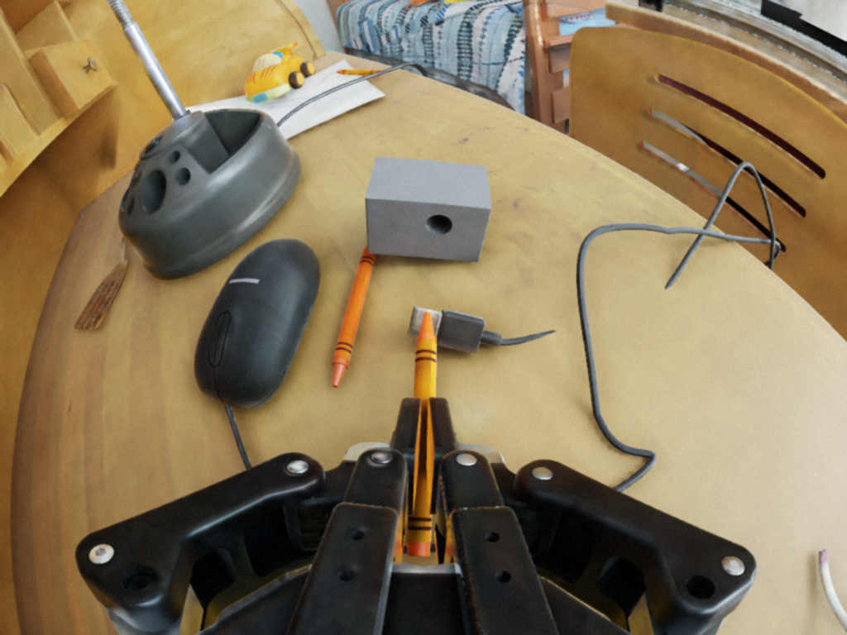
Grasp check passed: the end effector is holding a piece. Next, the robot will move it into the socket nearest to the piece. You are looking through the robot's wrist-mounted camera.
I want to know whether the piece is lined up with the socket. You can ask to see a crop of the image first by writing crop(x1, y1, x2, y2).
crop(300, 190, 560, 450)
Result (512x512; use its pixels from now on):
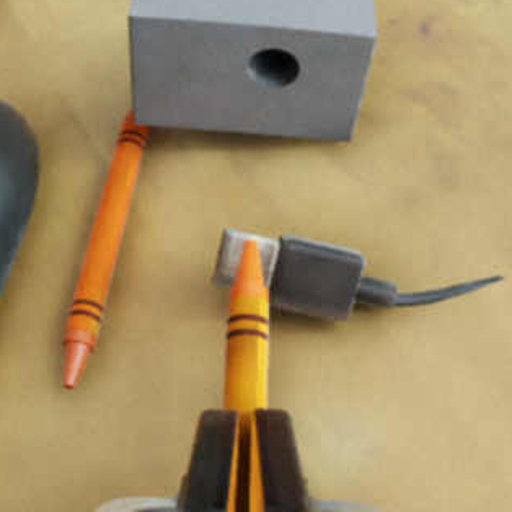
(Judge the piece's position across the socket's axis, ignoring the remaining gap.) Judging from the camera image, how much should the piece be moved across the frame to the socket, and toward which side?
3 mm toward the right
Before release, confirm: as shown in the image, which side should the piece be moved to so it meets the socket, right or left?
Right
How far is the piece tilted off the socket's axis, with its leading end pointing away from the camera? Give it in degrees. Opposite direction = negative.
-7
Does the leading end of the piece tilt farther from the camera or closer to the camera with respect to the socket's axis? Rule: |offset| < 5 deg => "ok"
Closer
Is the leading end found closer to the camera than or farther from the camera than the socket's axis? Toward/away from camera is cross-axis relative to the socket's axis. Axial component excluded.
Farther
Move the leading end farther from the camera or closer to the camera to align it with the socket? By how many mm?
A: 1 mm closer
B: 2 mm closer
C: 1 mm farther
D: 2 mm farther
B
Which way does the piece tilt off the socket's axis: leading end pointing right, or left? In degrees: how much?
1 deg left
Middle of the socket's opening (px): (273, 68)
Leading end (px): (250, 241)
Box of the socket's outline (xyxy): [246, 48, 299, 88]
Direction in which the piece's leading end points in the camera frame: [0.04, -0.88, 0.48]
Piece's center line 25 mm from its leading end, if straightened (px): (245, 351)
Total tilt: 7 deg
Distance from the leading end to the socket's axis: 4 mm
